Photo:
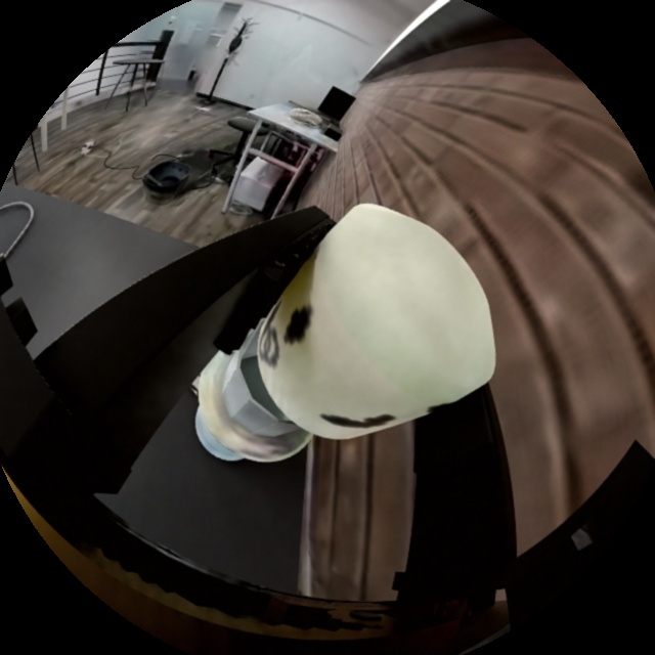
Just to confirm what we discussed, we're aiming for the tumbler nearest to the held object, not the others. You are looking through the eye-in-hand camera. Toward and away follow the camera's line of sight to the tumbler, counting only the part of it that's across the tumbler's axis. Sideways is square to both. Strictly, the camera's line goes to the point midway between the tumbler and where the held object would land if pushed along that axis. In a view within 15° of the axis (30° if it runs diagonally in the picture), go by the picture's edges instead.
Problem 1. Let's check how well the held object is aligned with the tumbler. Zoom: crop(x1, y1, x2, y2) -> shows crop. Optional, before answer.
crop(190, 160, 560, 530)
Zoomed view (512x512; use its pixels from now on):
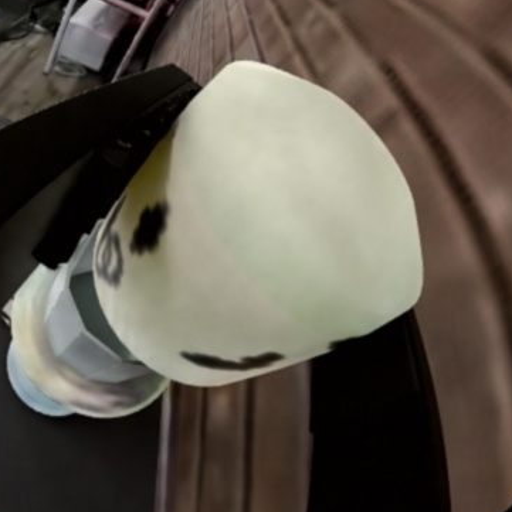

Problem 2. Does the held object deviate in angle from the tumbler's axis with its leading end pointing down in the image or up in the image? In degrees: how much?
down, 0.4 deg

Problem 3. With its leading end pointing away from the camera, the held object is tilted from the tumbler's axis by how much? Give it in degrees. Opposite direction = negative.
-0.3

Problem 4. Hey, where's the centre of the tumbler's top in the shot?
[147, 285]

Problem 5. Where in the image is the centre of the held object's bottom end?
[200, 276]

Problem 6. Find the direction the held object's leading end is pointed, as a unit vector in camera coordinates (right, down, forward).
[-0.50, 0.48, 0.72]

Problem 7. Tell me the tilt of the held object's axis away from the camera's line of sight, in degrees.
40.4 deg

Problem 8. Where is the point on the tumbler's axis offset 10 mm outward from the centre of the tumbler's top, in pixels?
[159, 274]

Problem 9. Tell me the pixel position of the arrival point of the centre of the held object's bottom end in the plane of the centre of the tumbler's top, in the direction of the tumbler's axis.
[165, 300]

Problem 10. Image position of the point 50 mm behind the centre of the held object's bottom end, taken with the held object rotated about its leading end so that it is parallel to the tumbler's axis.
[328, 181]
